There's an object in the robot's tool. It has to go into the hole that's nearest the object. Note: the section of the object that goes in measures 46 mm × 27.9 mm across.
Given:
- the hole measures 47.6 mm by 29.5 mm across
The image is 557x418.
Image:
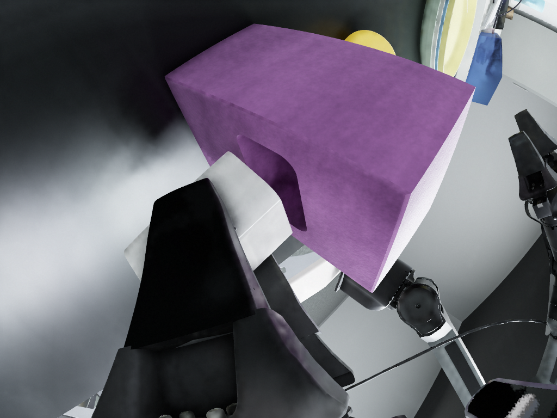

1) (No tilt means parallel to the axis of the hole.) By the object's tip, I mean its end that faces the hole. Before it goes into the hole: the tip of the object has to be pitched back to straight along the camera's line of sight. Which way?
Away from the lens

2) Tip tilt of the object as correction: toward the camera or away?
As correction, the tip should be tilted 8.6° away from the camera.
